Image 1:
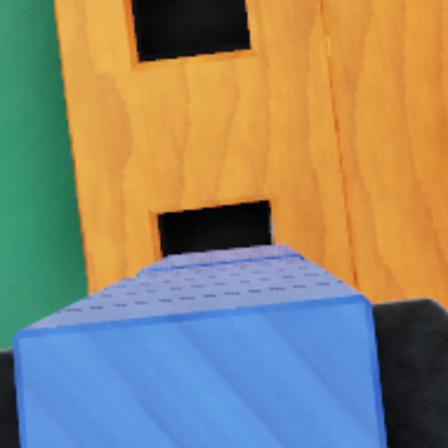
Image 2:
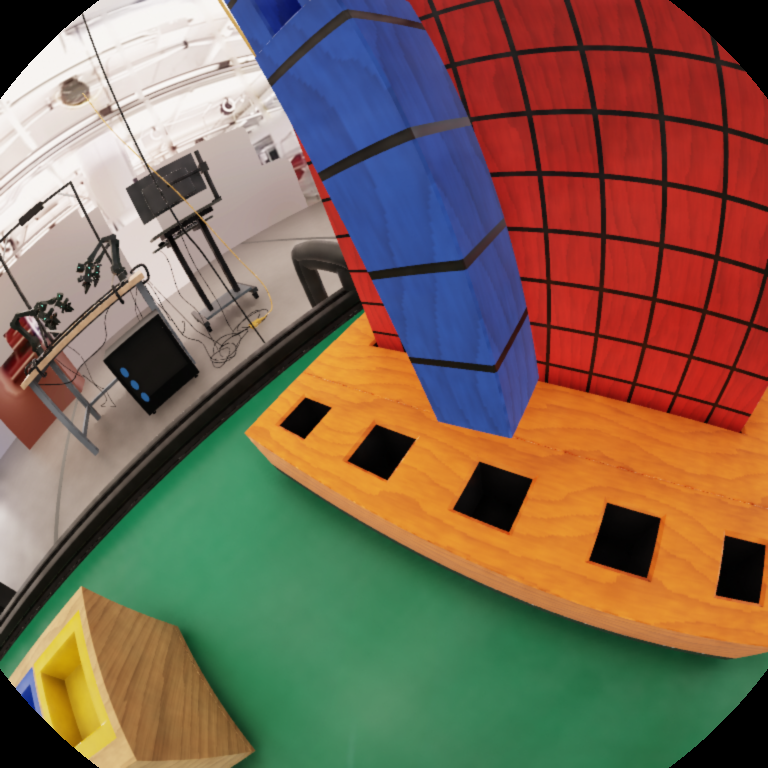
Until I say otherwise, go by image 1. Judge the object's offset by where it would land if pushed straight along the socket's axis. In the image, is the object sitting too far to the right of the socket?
Yes
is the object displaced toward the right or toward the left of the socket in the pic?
toward the right
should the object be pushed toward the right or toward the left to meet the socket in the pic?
toward the left
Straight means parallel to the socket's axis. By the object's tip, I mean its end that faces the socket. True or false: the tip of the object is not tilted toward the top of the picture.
True
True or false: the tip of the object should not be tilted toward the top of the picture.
False
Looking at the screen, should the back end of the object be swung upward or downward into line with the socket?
downward
